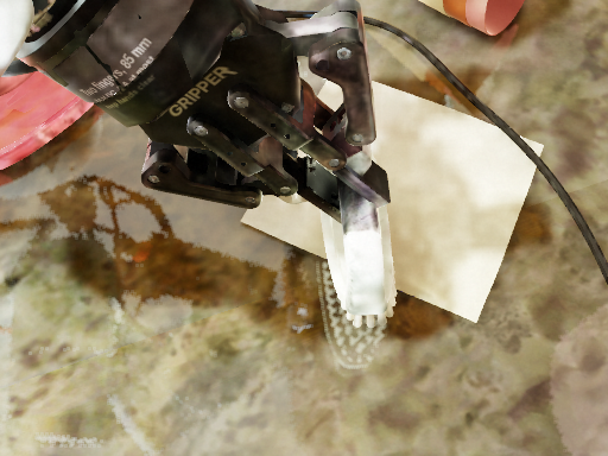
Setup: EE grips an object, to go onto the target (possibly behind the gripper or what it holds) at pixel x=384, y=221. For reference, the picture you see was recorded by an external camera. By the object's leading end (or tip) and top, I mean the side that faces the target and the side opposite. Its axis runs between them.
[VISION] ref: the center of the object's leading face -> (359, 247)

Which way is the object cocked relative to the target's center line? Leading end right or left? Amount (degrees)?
1° right
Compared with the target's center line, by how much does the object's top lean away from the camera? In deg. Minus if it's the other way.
0
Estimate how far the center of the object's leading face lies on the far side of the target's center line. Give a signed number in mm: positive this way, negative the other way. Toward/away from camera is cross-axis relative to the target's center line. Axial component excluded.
-31
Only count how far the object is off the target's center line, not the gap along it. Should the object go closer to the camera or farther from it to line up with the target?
Farther
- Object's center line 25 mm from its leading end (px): (360, 225)
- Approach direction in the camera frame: [0.01, 0.52, 0.86]
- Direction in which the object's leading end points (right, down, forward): [0.03, 0.53, 0.85]
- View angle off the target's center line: 32°
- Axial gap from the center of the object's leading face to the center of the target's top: 15 mm
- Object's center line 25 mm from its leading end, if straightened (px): (361, 225)
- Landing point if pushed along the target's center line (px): (357, 260)
